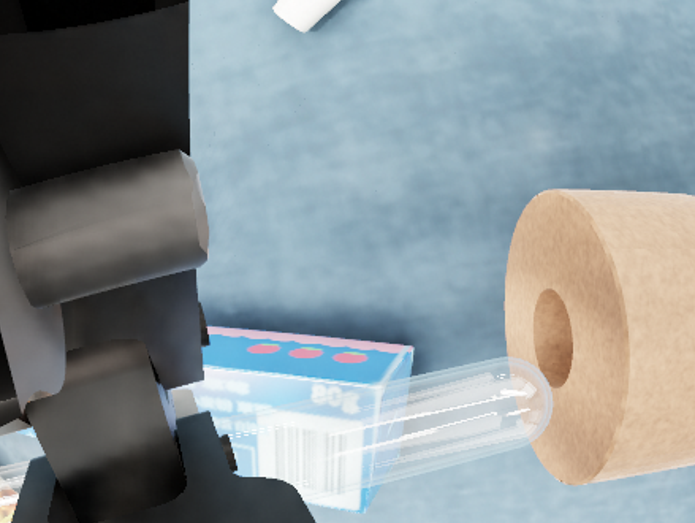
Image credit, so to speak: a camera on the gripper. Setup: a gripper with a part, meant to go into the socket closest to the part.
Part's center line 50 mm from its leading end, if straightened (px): x=322, y=416

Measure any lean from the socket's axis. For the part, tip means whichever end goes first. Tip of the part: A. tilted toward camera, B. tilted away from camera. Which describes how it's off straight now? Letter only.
B
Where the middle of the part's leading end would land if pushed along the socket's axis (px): x=550, y=393

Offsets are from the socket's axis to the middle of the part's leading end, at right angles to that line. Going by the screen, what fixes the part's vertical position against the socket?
Bring it higher

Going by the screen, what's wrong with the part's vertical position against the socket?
It's low

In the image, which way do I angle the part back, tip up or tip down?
Tip down
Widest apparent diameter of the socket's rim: 100 px
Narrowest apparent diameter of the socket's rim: 39 px

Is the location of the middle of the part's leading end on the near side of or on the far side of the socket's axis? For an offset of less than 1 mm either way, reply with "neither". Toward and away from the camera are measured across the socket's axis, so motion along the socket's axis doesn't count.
Far side

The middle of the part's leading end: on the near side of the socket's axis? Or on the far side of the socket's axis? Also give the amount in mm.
Far side, 3.5 mm
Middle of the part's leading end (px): x=546, y=393
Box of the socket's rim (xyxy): [533, 288, 572, 388]
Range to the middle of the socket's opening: 12.5 cm
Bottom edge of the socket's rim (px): x=556, y=388
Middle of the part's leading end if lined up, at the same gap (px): x=546, y=338
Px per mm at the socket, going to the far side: 1.8
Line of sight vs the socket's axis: 67°
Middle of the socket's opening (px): x=551, y=338
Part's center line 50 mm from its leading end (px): x=328, y=445
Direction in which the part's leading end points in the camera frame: [0.97, -0.21, 0.13]
